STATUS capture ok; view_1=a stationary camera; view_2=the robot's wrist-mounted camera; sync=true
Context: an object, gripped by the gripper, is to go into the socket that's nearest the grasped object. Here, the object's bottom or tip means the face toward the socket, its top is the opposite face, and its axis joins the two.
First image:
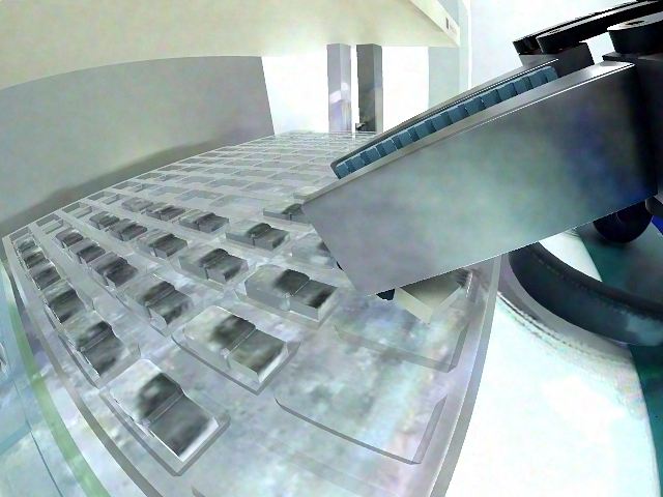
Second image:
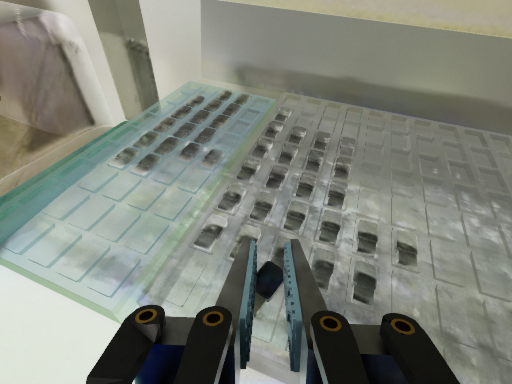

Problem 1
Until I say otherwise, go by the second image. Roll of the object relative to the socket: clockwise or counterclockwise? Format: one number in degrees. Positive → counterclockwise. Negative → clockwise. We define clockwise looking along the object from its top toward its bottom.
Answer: -19.0

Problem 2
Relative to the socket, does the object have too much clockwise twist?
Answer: Yes.

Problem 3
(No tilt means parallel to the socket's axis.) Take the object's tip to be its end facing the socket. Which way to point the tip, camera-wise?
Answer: Toward the camera.

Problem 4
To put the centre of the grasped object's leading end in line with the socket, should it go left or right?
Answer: right

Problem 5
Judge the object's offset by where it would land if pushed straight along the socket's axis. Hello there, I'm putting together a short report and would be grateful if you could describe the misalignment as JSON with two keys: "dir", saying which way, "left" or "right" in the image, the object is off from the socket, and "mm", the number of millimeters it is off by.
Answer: {"dir": "left", "mm": 2}

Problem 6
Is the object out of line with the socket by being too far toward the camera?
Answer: No

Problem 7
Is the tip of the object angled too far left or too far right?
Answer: Too far right

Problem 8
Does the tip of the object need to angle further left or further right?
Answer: Further left
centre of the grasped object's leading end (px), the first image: (393, 283)
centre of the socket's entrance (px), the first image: (404, 323)
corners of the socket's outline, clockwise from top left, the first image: (362, 289), (470, 317), (456, 366), (331, 326)
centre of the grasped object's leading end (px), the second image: (262, 290)
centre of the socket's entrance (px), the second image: (264, 307)
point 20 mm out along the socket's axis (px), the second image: (266, 292)
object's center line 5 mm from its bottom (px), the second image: (262, 286)
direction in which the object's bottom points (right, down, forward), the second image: [0.04, 0.64, 0.77]
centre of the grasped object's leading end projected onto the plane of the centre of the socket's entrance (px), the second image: (261, 300)
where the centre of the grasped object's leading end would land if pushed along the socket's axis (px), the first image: (389, 326)

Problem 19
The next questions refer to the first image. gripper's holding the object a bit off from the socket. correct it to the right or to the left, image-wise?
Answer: to the right

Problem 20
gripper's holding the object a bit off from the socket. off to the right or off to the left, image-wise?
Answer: to the left

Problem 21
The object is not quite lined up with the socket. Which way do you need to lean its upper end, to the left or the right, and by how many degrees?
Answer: To the left, 6.7°

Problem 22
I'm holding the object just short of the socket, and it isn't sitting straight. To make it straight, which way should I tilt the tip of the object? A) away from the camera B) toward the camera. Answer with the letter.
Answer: B
